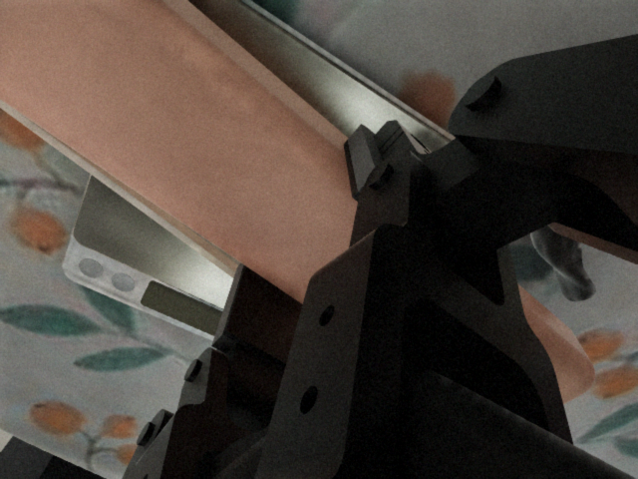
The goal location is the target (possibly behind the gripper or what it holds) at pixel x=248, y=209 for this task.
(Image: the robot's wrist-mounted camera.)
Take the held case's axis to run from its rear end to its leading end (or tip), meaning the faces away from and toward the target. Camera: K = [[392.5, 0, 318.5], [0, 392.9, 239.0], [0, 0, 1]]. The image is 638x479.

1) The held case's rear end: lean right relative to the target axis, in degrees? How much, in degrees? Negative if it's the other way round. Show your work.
Leading end at (329,217)
20 mm back along its center line: (327,250)
If it were straight, that would be at (329,251)
The difference has a component of 2.4 px left
At about 3.75 px/mm, that's 2.4 / 3.75 = 0.6 mm
Its rear end leans asin(0.6 / 20) = 2° that way, so its leading end points right
Answer: -2
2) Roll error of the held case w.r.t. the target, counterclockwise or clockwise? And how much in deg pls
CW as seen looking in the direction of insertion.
counterclockwise, 5°
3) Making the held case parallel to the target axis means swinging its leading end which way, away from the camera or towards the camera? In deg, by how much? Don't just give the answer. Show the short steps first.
If it were straight, the held case would be seen about 27° from end-on
It's seen about 26° from end-on
Its rear end leans 27 - 26 = 1° towards the camera, so its leading end points away from the camera
Answer: towards, 1°
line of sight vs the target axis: 28°
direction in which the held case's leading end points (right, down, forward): [0.06, -0.49, 0.87]
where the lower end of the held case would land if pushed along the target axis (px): (329,211)
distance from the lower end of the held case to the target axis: 25.8 mm
